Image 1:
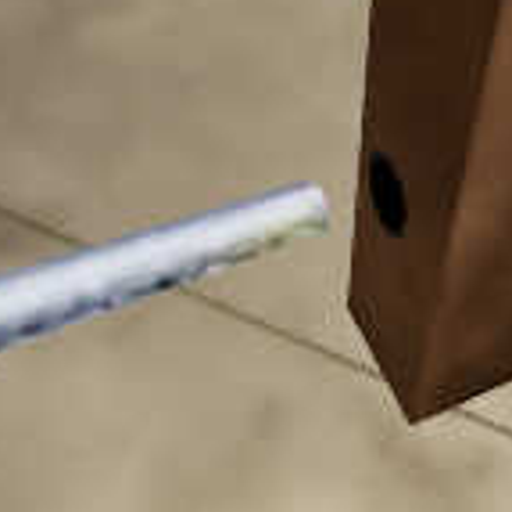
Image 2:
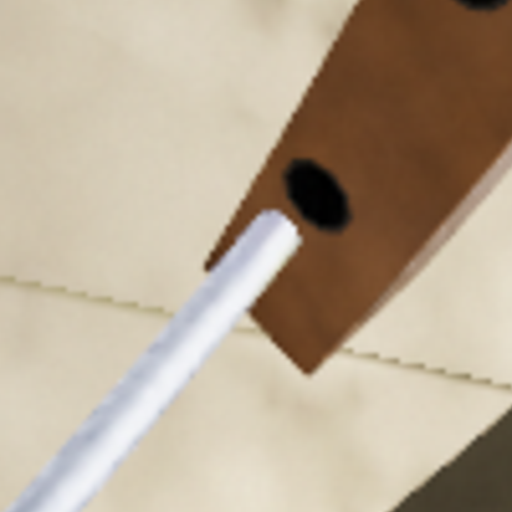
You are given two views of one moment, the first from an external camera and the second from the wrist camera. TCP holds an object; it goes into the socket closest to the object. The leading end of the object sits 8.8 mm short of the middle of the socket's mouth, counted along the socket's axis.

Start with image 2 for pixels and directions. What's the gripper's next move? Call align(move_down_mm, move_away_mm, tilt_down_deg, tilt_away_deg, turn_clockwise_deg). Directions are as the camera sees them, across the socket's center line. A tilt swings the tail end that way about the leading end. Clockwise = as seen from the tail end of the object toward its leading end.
align(-0.1, 1.5, -9, 5, 0)
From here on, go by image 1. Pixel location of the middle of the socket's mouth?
(386, 195)
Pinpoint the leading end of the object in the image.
(317, 205)
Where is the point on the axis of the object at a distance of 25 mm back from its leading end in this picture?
(68, 290)
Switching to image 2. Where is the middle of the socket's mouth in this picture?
(317, 196)
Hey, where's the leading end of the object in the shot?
(279, 229)
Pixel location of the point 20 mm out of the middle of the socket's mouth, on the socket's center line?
(213, 283)
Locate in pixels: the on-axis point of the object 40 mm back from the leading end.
(89, 459)
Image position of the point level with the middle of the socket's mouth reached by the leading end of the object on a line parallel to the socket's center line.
(323, 192)
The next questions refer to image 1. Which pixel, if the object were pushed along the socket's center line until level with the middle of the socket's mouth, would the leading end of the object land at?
(388, 188)
